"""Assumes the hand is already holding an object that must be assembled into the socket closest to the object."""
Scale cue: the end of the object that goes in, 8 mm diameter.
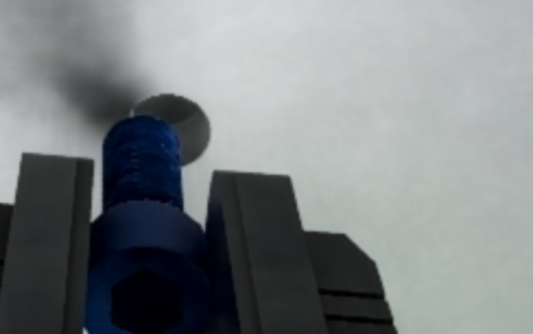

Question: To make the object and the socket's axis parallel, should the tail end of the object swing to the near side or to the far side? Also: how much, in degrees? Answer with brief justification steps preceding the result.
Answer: Leading end at (140, 148)
20 mm back along its center line: (144, 254)
If it were straight, that would be at (142, 258)
The difference has a component of 3.6 px to the near side
At about 8.94 px/mm, that's 3.6 / 8.94 = 0.4 mm
Its tail end leans asin(0.4 / 20) = 1° that way, so its leading end points to the far side
Answer: far side, 1°
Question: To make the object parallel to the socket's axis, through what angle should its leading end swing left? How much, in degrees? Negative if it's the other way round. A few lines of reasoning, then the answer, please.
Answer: Leading end at (140, 148)
20 mm back along its center line: (144, 254)
If it were straight, that would be at (142, 258)
The difference has a component of 1.7 px right
At about 10.71 px/mm, that's 1.7 / 10.71 = 0.2 mm
Its tail end leans asin(0.2 / 20) = 1° that way, so its leading end points left
Answer: -1
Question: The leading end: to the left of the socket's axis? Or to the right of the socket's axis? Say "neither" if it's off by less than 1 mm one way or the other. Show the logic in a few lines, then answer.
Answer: Leading end at (140, 148), socket at (167, 132)
Gap along the axis ≈ 3.8 mm
Pushed straight in, it lands at (140, 130)
Its miss has a component of 26.6 px left
Scale that way ≈ 9.48 px/mm
Offset = 26.6 / 9.48 = 2.8 mm
Answer: left
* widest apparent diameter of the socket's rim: 85 px
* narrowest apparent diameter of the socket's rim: 71 px
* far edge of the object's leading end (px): (141, 182)
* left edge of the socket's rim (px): (124, 133)
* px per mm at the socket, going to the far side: 8.2
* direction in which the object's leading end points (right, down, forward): [0.08, -0.40, 0.91]
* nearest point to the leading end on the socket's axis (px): (168, 150)
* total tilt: 1°
